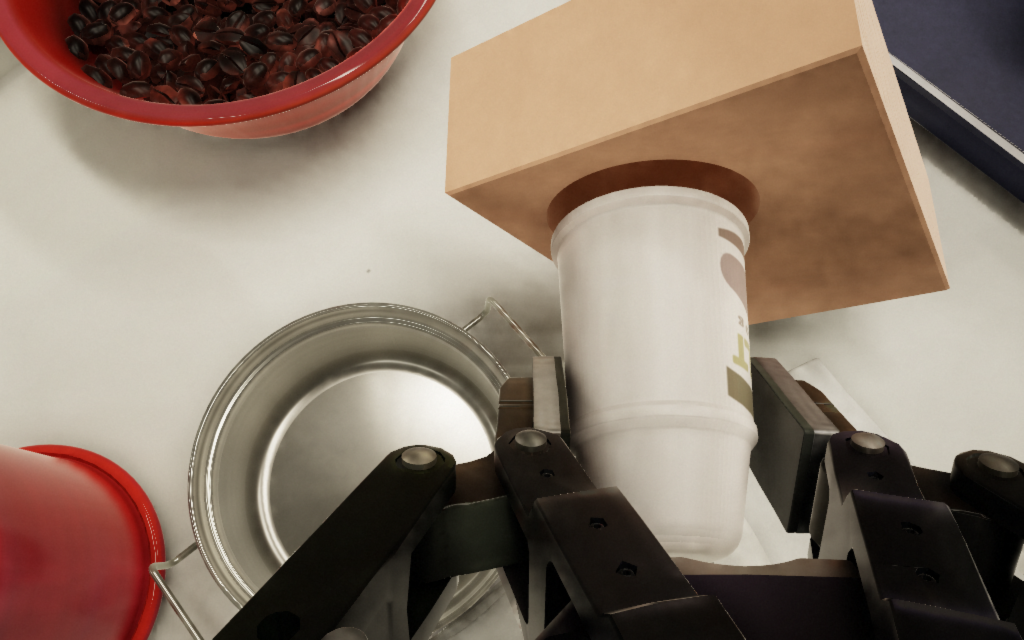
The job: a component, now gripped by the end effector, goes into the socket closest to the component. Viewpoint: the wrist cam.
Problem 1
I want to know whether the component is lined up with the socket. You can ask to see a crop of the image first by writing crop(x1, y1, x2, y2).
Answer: crop(470, 90, 1010, 630)
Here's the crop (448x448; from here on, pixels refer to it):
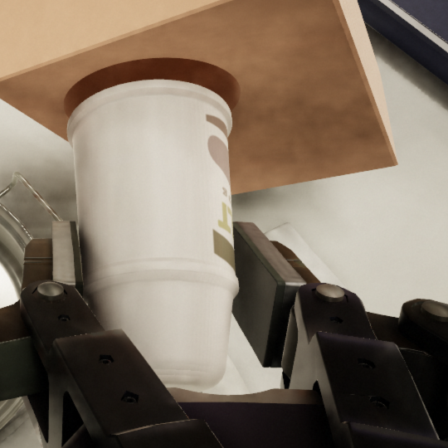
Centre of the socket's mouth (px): (149, 103)
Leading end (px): (147, 126)
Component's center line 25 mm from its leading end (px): (152, 206)
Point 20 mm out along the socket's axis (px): (153, 168)
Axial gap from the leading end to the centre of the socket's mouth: 7 mm
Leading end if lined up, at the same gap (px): (151, 124)
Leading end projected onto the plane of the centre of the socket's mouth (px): (146, 105)
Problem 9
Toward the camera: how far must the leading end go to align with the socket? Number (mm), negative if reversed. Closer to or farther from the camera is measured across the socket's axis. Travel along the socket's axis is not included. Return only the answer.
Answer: 1
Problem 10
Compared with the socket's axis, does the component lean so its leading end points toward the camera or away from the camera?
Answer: Away
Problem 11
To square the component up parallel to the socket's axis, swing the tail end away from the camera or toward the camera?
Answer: Away
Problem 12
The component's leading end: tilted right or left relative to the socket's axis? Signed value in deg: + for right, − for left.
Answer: 0
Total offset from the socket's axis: 1 mm
